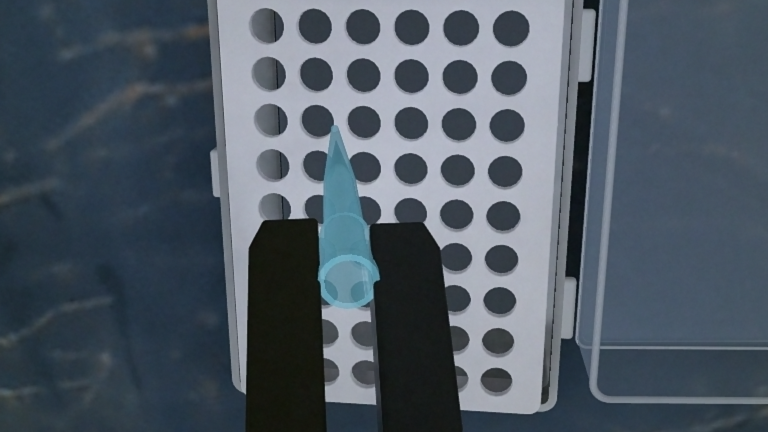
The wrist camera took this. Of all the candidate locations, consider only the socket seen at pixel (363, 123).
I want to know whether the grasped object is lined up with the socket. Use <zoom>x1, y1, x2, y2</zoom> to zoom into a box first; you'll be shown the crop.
<zoom>270, 70, 400, 200</zoom>
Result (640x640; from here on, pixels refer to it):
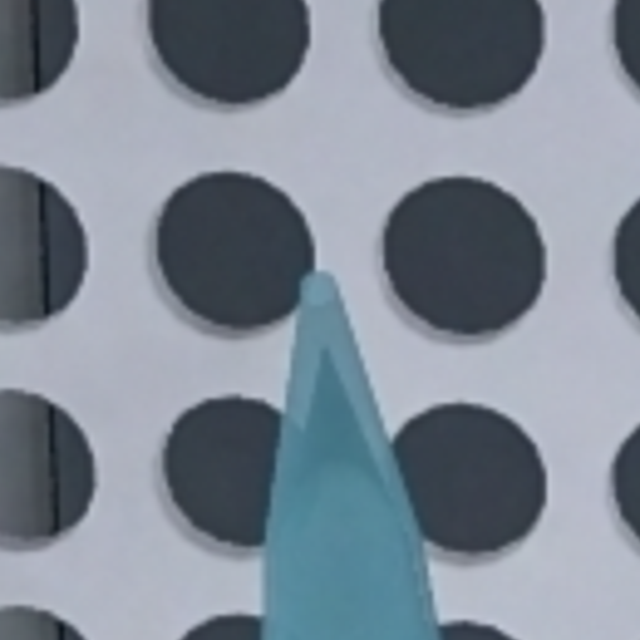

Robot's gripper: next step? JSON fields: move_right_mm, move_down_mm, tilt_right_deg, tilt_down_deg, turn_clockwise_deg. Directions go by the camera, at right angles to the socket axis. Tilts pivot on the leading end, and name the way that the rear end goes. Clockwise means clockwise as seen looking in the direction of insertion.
{"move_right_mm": 5.8, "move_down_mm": -0.5, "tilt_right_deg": -12, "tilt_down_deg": -6, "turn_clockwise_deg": 0}

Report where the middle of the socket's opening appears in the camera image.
(460, 261)

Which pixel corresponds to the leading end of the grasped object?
(319, 287)

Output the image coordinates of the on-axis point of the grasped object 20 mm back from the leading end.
(334, 450)

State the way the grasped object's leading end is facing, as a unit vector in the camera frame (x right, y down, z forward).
[-0.08, -0.42, 0.90]

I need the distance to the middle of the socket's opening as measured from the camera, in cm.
20.1 cm

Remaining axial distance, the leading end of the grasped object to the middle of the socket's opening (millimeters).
3.8 mm

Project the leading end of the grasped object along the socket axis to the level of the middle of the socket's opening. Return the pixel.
(334, 268)

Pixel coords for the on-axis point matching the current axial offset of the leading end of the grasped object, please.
(447, 281)
